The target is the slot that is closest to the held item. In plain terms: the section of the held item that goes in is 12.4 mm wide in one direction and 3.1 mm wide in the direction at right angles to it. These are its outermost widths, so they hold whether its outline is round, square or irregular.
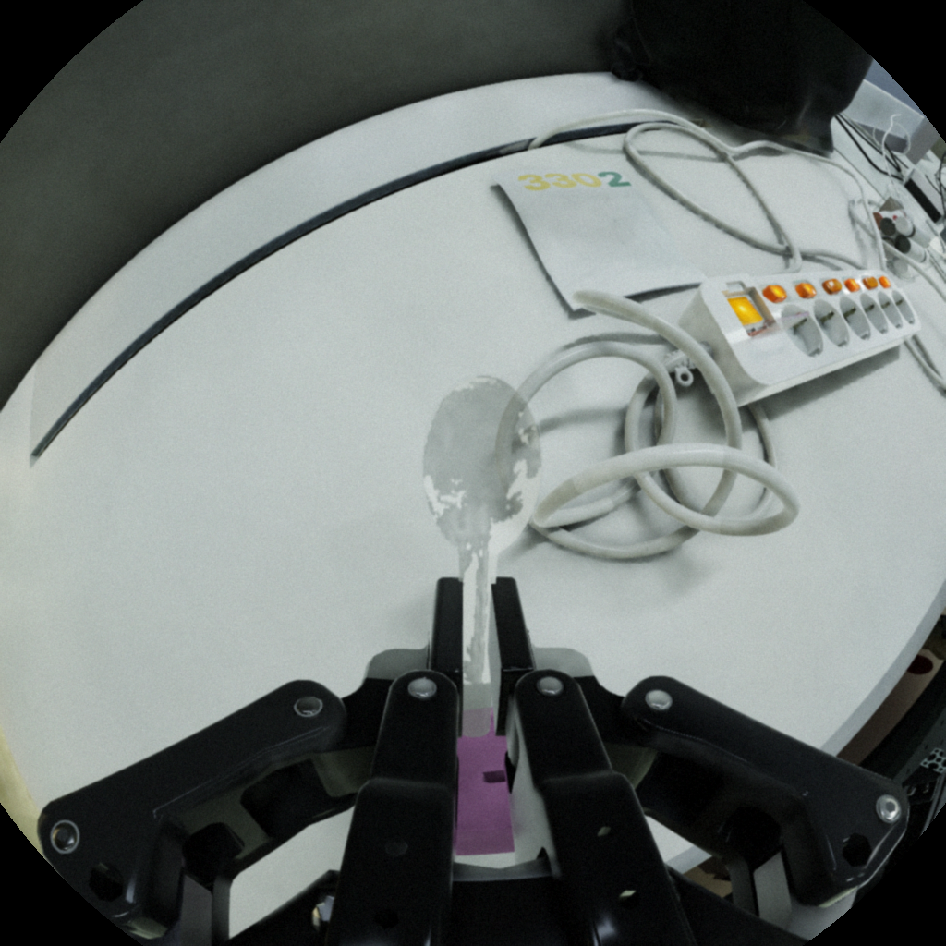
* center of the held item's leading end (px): [471, 735]
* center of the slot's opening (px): [501, 776]
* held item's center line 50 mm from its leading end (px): [476, 634]
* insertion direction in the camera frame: [0.20, 0.93, 0.29]
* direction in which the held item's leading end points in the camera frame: [-0.03, 0.95, 0.30]
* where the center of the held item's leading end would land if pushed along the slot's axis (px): [488, 777]
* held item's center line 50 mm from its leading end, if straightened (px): [434, 636]
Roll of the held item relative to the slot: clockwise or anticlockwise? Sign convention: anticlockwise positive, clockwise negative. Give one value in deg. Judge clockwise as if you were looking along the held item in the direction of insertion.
-7
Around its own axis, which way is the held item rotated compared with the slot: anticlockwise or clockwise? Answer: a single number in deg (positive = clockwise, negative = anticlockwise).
7
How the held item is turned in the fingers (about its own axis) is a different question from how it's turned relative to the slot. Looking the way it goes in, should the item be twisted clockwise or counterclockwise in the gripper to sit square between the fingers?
It should be twisted counterclockwise in the gripper.
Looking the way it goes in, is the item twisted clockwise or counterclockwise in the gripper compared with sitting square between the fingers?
It's twisted clockwise in the gripper.
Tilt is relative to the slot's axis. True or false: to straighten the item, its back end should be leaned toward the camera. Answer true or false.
false
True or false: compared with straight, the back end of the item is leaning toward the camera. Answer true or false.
true
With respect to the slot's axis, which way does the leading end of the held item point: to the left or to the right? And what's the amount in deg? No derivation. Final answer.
left, 13 deg
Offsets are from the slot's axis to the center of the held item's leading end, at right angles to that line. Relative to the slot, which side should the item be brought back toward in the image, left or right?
Right
